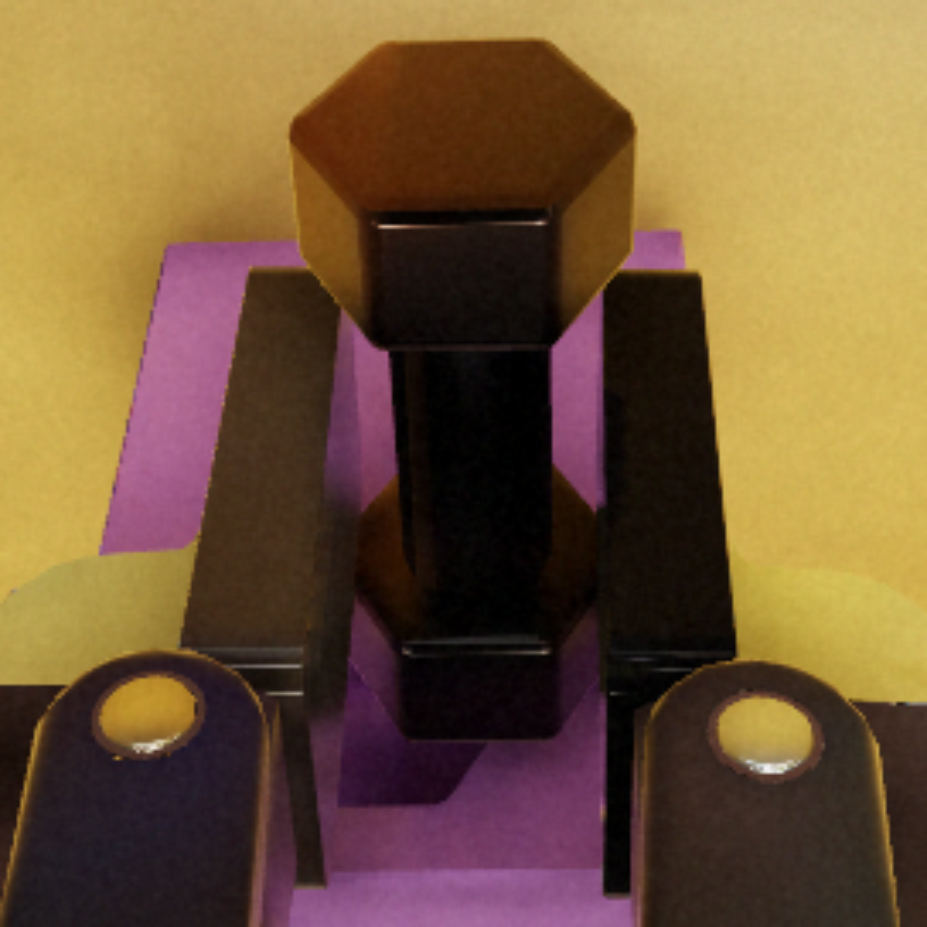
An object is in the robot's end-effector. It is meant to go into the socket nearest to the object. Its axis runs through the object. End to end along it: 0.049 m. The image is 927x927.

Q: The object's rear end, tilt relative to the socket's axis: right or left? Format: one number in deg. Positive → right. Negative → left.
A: 1
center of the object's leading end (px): (481, 652)
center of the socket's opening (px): (357, 671)
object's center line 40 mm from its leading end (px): (465, 235)
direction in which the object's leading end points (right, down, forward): [0.04, 0.78, 0.62]
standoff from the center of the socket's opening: 1.5 mm
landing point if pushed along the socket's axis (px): (482, 664)
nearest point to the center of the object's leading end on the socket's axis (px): (355, 659)
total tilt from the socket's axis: 1°
